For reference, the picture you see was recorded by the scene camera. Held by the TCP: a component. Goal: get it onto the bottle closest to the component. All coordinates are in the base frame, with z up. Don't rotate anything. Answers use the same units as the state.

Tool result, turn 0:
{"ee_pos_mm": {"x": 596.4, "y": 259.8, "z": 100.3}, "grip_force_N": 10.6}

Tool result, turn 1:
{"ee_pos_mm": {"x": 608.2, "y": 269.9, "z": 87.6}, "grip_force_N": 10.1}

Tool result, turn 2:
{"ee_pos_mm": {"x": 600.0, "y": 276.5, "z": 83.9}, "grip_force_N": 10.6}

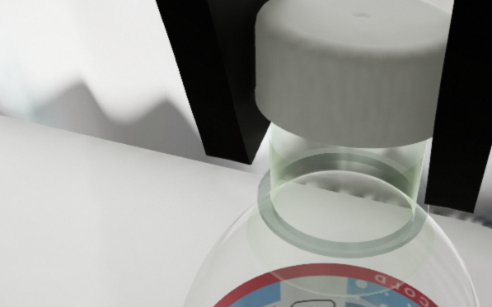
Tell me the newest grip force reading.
10.6 N

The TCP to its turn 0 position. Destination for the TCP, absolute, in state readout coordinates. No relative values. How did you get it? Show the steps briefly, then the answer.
Now at {"x": 600.0, "y": 276.5, "z": 83.9}
Move by {"x": -3.6, "y": -16.7, "z": 16.4}
x: 600.0 - 3.6 = 596.4
y: 276.5 - 16.7 = 259.8
z: 83.9 + 16.4 = 100.3
=> {"x": 596.4, "y": 259.8, "z": 100.3}

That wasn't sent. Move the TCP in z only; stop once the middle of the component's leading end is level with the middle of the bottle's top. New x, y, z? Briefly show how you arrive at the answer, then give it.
Now at {"x": 600.0, "y": 276.5, "z": 83.9}
Move by {"x": 0.0, "y": 0.0, "z": -17.9}
x: 600.0 + 0.0 = 600.0
y: 276.5 + 0.0 = 276.5
z: 83.9 - 17.9 = 66.0
=> {"x": 600.0, "y": 276.5, "z": 66.0}

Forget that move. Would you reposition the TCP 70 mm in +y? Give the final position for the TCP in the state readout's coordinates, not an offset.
{"x": 600.0, "y": 346.5, "z": 83.9}
